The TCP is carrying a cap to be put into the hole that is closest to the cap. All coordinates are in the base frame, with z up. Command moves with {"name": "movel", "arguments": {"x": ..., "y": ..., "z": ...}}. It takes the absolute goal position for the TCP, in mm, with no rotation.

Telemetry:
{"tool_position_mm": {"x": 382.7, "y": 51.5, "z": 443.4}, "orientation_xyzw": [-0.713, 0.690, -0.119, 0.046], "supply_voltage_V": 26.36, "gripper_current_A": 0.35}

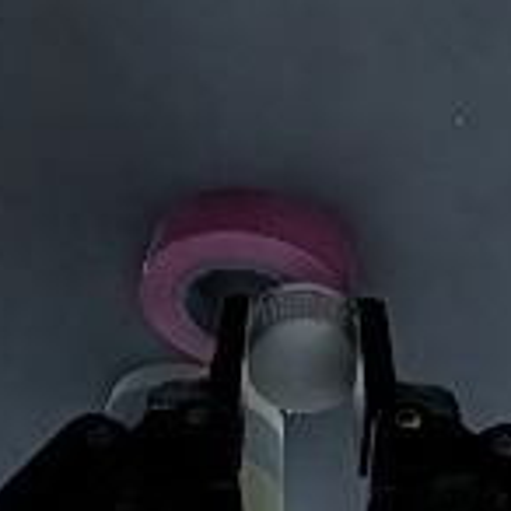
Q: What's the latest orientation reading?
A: [-0.713, 0.690, -0.119, 0.046]

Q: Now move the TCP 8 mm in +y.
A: {"name": "movel", "arguments": {"x": 382.7, "y": 59.5, "z": 443.4}}
